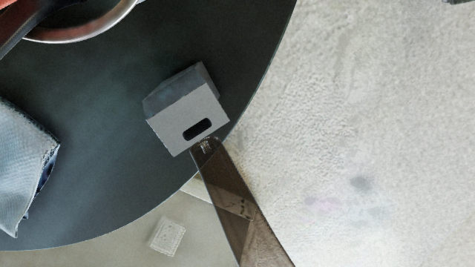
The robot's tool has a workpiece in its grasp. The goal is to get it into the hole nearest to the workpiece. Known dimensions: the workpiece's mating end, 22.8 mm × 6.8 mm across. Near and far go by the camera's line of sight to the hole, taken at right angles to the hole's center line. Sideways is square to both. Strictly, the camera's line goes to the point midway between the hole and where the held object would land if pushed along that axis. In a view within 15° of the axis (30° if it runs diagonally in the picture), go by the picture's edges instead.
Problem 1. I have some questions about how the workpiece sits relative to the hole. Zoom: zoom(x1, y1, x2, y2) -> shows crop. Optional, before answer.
zoom(130, 60, 260, 190)
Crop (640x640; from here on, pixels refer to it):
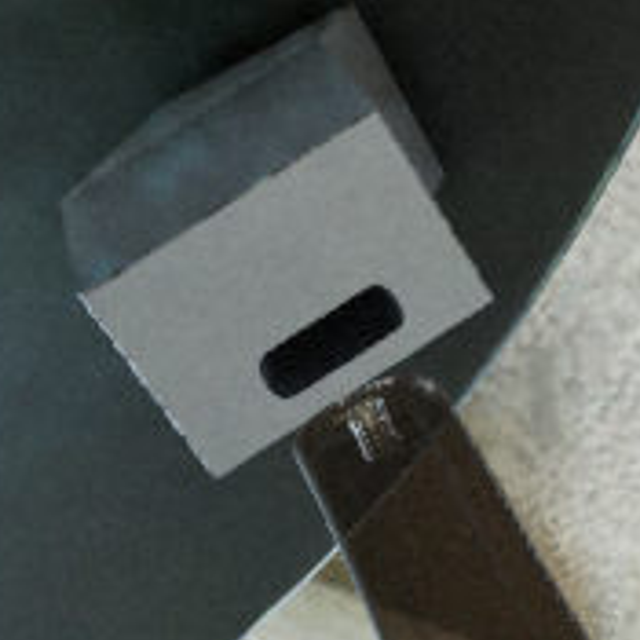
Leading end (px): [360, 407]
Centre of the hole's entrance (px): [331, 341]
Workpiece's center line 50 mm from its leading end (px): [427, 534]
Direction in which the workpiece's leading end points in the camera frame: [-0.25, -0.28, 0.93]
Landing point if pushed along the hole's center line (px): [320, 332]
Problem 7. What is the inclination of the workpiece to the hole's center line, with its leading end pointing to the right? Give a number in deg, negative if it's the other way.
0
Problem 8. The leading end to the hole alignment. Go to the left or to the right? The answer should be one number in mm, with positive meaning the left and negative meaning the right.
-1
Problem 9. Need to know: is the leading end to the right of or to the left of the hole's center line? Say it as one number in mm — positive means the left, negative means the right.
1
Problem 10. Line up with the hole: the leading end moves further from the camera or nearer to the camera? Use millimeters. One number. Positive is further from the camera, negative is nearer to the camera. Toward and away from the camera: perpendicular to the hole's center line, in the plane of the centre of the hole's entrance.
2
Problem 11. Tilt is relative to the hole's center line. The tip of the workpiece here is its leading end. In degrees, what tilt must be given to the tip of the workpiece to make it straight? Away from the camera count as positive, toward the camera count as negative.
-5°
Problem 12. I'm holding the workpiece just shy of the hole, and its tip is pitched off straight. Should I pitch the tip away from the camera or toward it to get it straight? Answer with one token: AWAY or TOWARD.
TOWARD
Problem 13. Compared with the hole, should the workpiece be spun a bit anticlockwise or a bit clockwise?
anticlockwise
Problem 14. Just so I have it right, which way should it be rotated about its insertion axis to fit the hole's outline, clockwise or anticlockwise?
Anticlockwise
